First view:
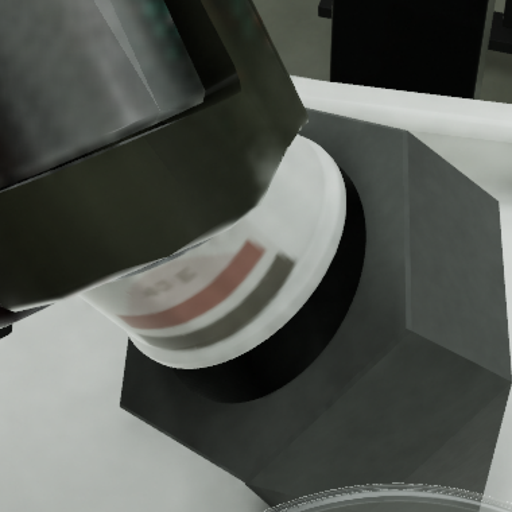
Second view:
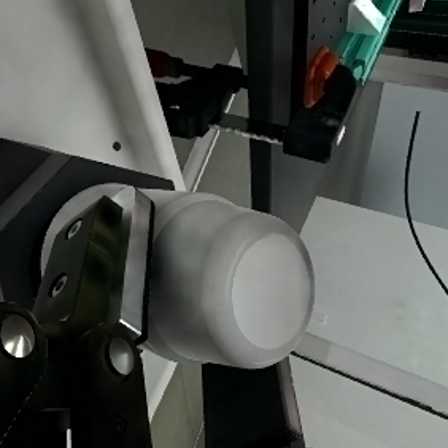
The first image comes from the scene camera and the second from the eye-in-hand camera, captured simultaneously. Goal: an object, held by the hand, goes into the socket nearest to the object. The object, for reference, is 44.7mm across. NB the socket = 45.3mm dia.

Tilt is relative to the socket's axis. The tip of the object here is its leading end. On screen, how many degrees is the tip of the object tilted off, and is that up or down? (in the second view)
5°, down
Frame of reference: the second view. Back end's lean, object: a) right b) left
a
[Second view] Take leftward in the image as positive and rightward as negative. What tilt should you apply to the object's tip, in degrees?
-10°
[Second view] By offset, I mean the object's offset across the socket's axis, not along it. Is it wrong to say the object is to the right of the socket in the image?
No
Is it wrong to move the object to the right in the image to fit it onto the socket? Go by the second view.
Yes
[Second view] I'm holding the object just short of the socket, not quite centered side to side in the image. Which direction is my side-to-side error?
Rightward.
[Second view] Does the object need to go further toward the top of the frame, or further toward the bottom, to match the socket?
Further toward the bottom
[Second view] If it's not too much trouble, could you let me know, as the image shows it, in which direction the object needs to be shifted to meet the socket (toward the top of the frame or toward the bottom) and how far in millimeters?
Toward the bottom of the frame, 2.9 mm
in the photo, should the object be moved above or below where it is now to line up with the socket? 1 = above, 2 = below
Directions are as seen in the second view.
2
